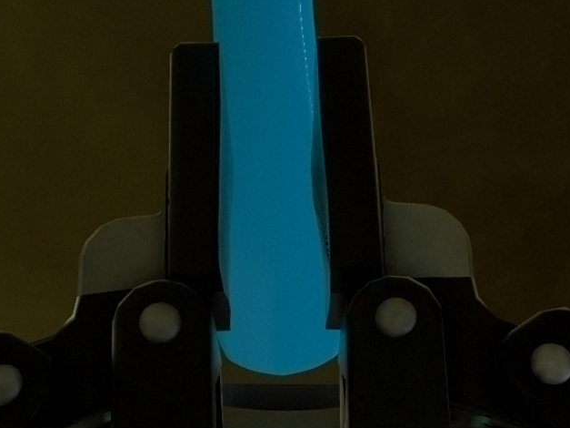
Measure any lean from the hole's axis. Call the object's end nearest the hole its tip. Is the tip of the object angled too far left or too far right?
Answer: Too far right
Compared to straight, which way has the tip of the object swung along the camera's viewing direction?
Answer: Away from the camera
